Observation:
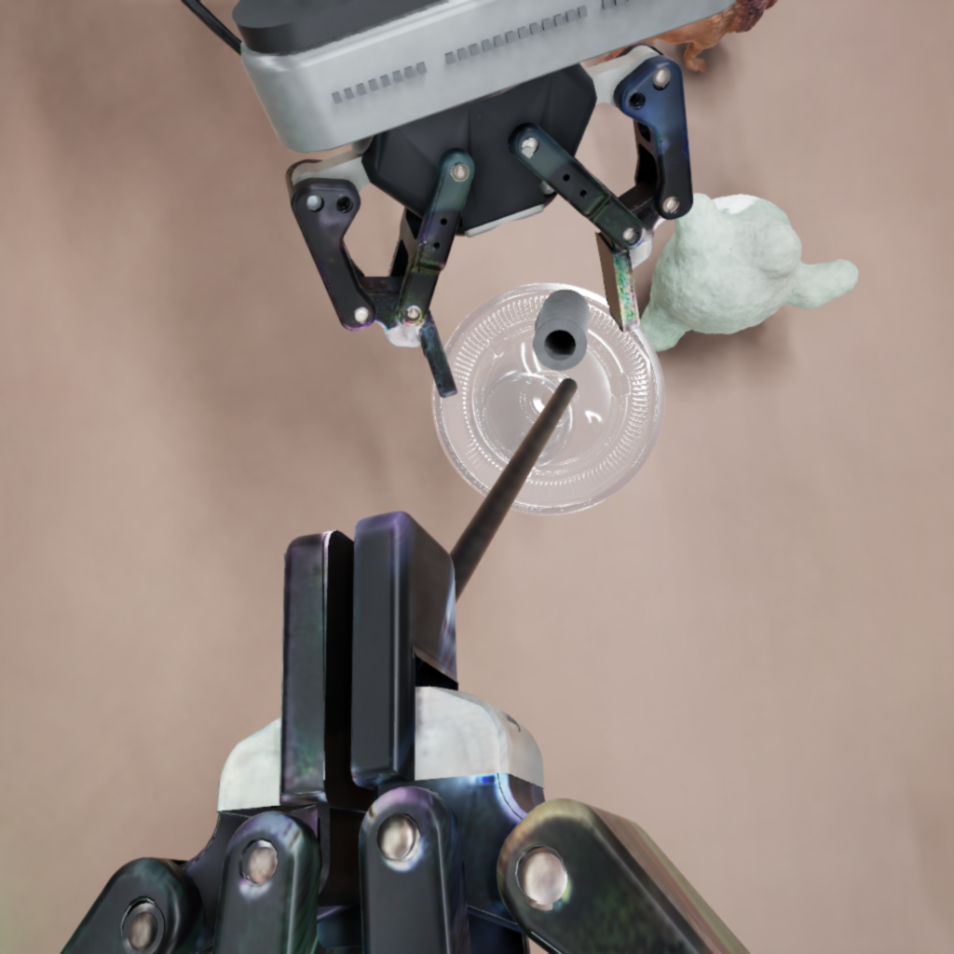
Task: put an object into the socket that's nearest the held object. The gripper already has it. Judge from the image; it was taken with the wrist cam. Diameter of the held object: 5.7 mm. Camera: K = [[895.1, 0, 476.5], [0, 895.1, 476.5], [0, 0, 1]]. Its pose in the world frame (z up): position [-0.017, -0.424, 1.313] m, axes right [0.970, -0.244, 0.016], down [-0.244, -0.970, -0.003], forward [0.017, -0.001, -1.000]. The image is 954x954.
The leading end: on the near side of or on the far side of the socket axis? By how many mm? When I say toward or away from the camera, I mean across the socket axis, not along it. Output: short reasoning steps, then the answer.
Leading end at (568, 386), socket at (559, 345)
Gap along the axis ≈ 24.8 mm
Pushed straight in, it lands at (571, 363)
Its miss has a component of 16.3 px to the far side
Scale that way ≈ 2.78 px/mm
Offset = 16.3 / 2.78 = 5.9 mm
Final answer: Far side, 5.9 mm
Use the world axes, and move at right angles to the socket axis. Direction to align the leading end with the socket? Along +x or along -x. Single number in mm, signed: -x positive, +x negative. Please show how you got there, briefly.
Move right ≈ -4.9 mm, along [0.92, -0.38, 0.09]
Move to the far side ≈ -5.9 mm, along [-0.31, -0.84, -0.44]
x: -4.9 × 0.92 + -5.9 × -0.31 = -2.7 mm
Final answer: 2.7
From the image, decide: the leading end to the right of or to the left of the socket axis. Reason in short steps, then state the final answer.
Leading end at (568, 386), socket at (559, 345)
Gap along the axis ≈ 24.8 mm
Pushed straight in, it lands at (571, 363)
Its miss has a component of 14.0 px right
Scale that way ≈ 2.89 px/mm
Offset = 14.0 / 2.89 = 4.8 mm
Final answer: Right
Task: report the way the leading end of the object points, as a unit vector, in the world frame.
[0.33, 0.27, -0.91]
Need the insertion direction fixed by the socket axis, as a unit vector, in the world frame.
[0.25, 0.38, -0.89]
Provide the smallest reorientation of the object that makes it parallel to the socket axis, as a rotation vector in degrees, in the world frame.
[6, 4, 3]
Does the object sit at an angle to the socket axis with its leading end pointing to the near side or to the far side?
Far side
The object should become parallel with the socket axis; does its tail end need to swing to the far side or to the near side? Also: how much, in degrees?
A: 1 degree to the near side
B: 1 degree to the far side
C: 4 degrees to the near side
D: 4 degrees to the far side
D
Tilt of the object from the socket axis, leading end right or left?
Right
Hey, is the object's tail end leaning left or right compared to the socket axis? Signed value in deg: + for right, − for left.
-7
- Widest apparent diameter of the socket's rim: 32 px
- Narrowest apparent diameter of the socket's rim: 30 px
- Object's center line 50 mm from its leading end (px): (541, 431)
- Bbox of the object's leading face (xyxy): [559, 378, 577, 395]
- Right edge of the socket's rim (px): (575, 347)
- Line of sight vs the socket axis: 17 degrees
